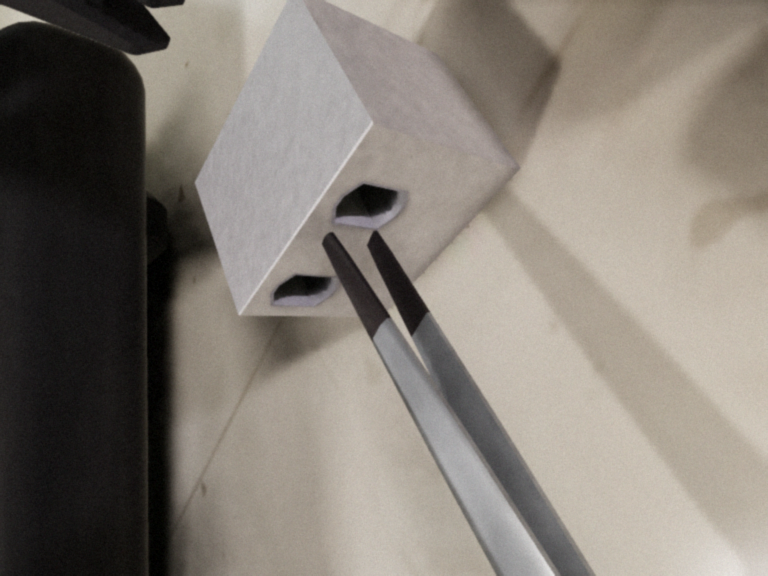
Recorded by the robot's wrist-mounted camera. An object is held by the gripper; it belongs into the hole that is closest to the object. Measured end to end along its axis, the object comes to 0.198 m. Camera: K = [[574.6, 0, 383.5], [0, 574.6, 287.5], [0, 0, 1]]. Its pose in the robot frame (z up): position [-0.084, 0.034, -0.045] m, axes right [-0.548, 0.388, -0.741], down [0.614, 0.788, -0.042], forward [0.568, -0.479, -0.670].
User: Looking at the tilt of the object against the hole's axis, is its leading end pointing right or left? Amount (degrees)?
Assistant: Left, 3.4°
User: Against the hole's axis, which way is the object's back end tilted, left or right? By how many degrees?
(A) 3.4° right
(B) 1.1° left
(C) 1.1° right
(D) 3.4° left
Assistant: A
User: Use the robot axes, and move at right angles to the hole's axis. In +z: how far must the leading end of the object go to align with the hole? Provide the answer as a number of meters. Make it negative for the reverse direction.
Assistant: -0.003
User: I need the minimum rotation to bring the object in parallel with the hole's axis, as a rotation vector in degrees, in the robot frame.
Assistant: [-1, 0, -5]
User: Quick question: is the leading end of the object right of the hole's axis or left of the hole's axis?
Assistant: Left
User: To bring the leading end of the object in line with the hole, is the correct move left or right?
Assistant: Right
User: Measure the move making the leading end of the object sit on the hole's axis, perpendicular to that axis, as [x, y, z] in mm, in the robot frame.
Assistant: [-8.2, 0.0, -2.9]
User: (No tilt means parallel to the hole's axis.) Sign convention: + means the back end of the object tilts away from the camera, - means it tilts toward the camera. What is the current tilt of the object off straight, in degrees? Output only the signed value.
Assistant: -3.7
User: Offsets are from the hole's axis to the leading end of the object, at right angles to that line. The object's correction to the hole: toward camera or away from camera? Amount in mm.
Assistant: Toward camera, 3 mm.
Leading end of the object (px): (350, 238)
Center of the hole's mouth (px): (370, 207)
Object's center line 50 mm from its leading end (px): (443, 399)
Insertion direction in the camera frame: [-0.39, -0.79, 0.48]
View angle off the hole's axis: 53.7°
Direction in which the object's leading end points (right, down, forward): [-0.43, -0.73, 0.53]
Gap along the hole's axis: 0.004 m
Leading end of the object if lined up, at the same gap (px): (376, 218)
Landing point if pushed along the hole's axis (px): (345, 227)
